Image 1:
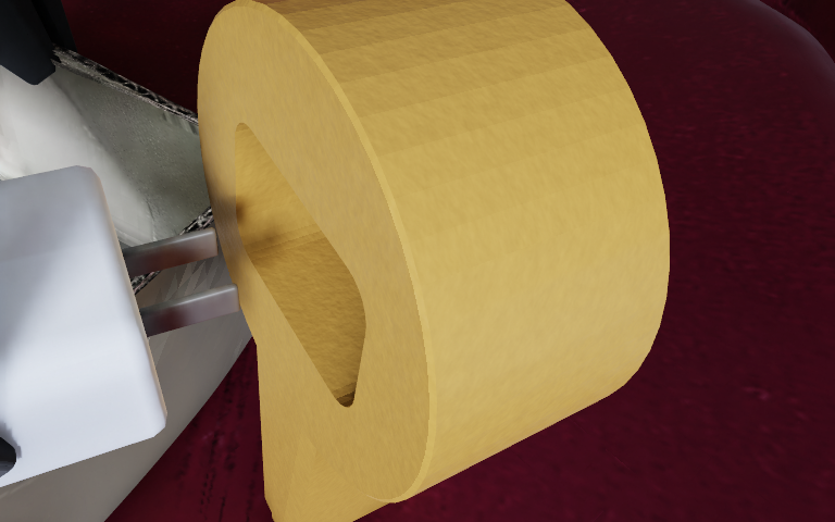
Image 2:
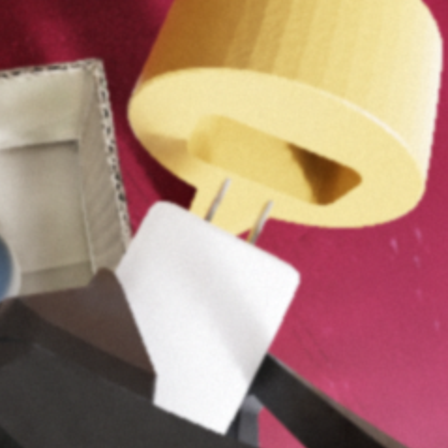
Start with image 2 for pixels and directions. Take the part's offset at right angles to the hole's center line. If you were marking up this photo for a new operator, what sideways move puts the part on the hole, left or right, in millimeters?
Right, 3.7 mm

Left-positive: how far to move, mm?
-3.7 mm

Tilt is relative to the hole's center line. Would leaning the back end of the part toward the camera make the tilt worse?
No

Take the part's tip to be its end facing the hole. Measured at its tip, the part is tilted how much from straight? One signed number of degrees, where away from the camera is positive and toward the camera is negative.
-2°

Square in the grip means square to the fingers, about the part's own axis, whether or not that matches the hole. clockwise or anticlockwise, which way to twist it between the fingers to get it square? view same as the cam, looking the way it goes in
clockwise

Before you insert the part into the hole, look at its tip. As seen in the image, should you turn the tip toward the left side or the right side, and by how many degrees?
The left side, 7 degrees

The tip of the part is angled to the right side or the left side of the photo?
It is angled to the right side.
